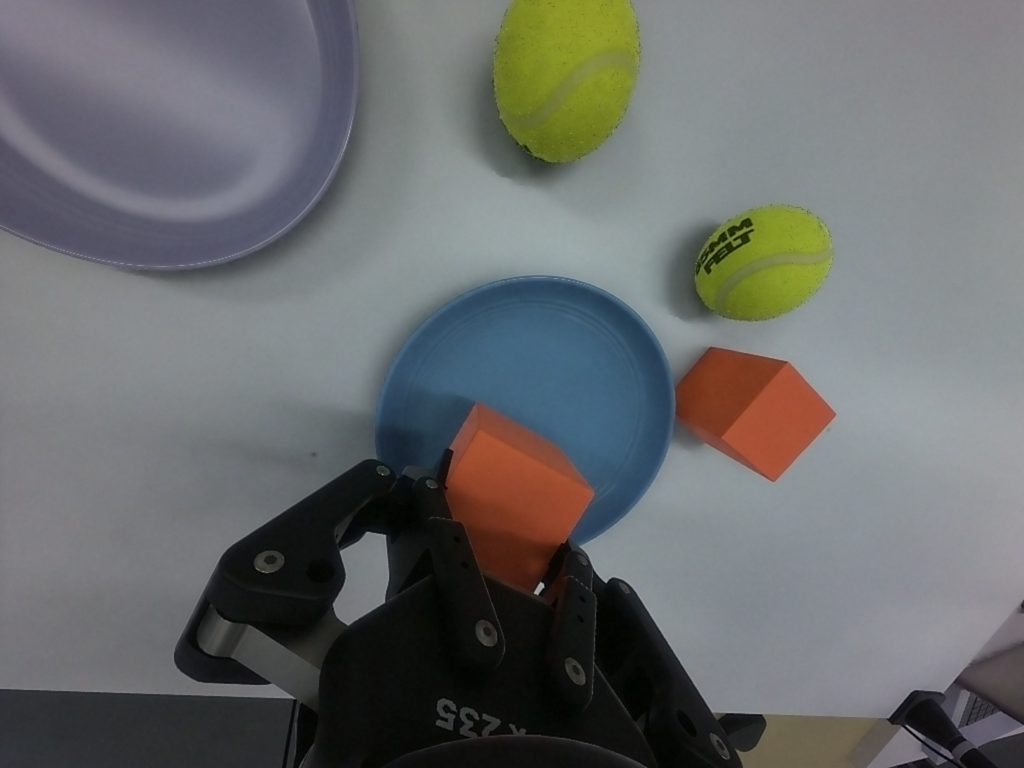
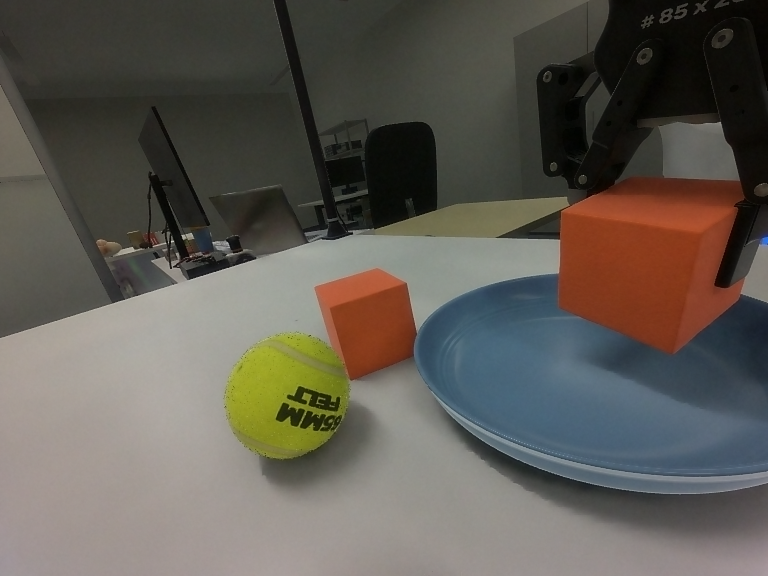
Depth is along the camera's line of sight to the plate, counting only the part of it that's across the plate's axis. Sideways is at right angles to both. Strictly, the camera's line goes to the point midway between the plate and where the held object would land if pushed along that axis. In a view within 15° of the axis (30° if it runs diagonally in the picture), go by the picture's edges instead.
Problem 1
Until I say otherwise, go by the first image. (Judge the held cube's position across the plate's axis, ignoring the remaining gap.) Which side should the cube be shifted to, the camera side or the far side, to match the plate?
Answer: The camera side, 2.2 mm.
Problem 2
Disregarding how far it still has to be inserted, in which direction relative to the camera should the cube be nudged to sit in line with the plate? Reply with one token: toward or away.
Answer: toward
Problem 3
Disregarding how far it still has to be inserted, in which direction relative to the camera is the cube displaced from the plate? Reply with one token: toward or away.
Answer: away
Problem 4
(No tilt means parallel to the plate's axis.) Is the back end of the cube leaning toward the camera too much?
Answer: Yes
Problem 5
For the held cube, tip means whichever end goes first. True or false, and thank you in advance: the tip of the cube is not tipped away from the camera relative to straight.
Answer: False
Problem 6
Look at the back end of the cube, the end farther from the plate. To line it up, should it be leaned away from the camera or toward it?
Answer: Away
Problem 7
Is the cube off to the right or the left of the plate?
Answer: It's off to the left.
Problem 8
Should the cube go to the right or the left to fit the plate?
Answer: It should go to the right.
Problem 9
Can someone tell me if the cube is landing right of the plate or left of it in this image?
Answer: It's landing left of it.
